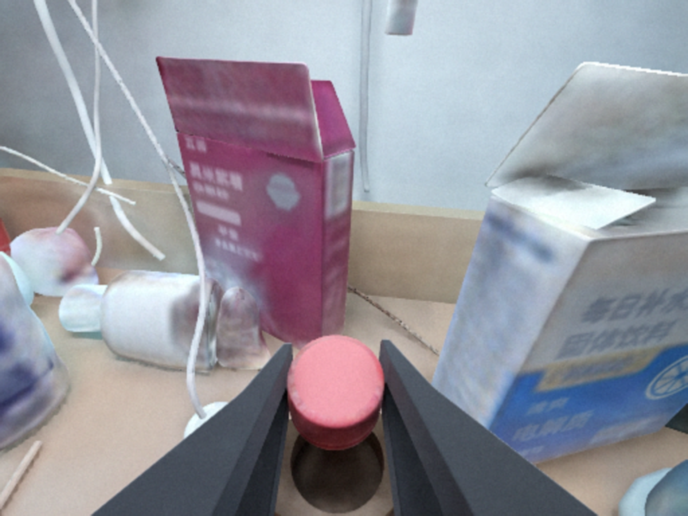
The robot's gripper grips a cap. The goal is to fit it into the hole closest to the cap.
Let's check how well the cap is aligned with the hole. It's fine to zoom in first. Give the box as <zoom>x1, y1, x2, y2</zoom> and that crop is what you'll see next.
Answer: <zoom>230, 296, 450, 516</zoom>
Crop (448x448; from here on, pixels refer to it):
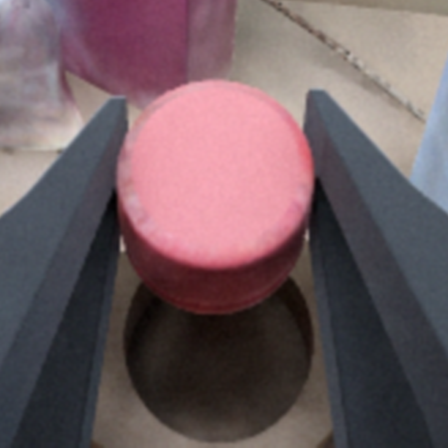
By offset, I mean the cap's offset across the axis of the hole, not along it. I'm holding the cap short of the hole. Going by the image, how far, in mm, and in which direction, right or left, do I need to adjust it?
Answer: 2.1 mm, right
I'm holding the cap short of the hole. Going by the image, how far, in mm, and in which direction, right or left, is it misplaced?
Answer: 2.1 mm, left
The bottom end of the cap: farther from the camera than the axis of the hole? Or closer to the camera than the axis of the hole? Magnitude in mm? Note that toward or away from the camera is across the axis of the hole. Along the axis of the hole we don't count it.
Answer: Farther, 6.4 mm
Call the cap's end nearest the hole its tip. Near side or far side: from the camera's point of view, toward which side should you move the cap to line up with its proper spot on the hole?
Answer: Near side
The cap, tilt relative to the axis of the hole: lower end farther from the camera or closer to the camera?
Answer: Farther
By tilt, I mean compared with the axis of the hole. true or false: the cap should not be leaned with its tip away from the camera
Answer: true
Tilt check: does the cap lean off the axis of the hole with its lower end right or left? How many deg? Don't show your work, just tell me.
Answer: 0°
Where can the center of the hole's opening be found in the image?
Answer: (219, 329)
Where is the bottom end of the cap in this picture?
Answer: (214, 212)
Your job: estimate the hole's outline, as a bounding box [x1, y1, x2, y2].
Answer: [123, 240, 313, 443]
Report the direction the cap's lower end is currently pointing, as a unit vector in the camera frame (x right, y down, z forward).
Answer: [-0.04, 0.76, 0.65]
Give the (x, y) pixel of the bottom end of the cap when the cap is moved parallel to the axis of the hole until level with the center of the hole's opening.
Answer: (209, 293)
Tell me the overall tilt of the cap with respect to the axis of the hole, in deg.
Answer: 10°
